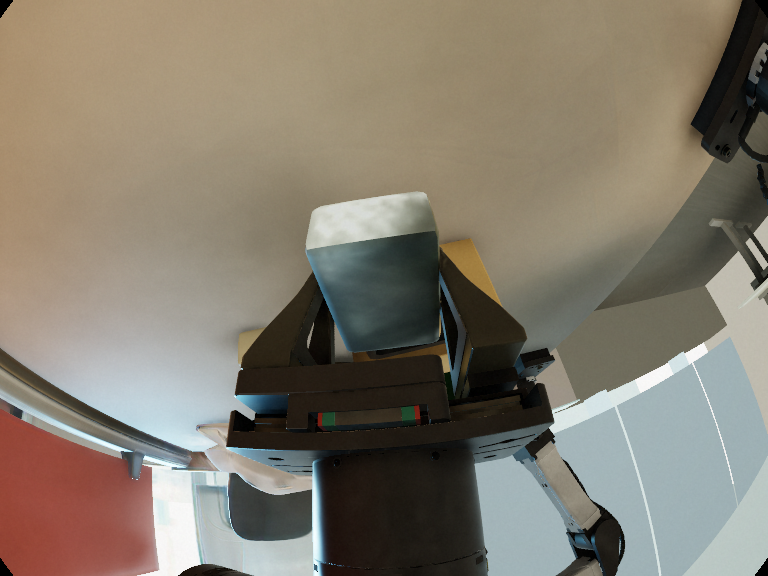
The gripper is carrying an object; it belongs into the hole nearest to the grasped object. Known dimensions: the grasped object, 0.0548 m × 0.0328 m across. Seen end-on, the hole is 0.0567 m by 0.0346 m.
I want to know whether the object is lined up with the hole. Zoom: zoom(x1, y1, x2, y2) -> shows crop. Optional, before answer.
zoom(210, 170, 490, 450)
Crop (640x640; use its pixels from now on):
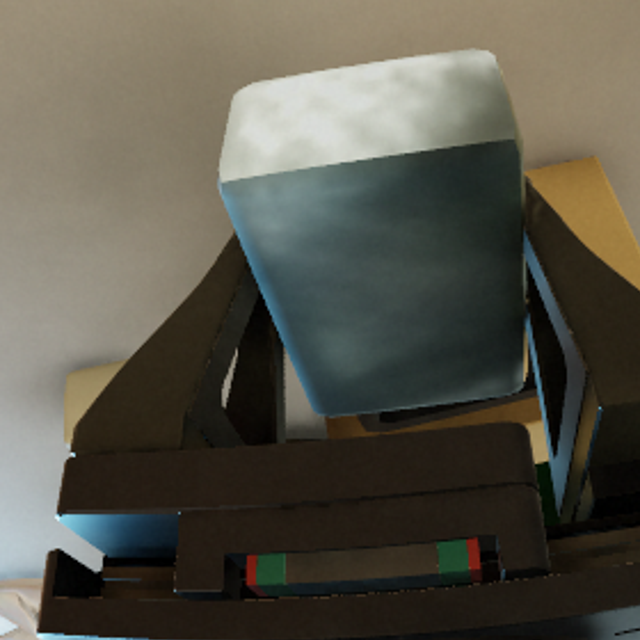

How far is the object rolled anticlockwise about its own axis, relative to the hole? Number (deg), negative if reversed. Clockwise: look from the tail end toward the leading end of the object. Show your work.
Across its leading end, its midline runs from (318, 372) to (515, 347)
Matched to the hole, that would run from (318, 381) to (512, 338)
So it's rolled about 7° clockwise
So: -7

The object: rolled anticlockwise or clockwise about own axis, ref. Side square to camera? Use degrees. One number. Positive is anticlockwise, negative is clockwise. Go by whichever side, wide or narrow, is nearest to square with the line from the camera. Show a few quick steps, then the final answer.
Across its leading end, its midline runs from (318, 372) to (515, 347)
Square to the camera, that would run from (318, 380) to (513, 339)
So it's rolled about 6° clockwise
So: -6

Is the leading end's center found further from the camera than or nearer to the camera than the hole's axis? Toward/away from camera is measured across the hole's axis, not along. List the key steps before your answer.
Leading end at (415, 360), hole at (458, 350)
Gap along the axis ≈ 17.3 mm
Pushed straight in, it lands at (422, 387)
Its miss has a component of 30.1 px nearer to the camera
Scale that way ≈ 3.14 px/mm
Offset = 30.1 / 3.14 = 9.6 mm
So: nearer

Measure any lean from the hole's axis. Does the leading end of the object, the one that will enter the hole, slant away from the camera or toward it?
toward

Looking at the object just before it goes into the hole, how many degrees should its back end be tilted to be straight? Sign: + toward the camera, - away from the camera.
+8°
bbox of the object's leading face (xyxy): [317, 303, 524, 421]
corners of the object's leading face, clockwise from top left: (318, 327), (506, 303), (524, 396), (317, 421)
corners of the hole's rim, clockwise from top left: (353, 322), (536, 279), (570, 379), (373, 427)
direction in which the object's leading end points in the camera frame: [0.14, 0.66, 0.74]
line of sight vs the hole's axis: 27°
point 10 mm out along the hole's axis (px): (456, 334)
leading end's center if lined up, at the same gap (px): (455, 321)
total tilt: 8°
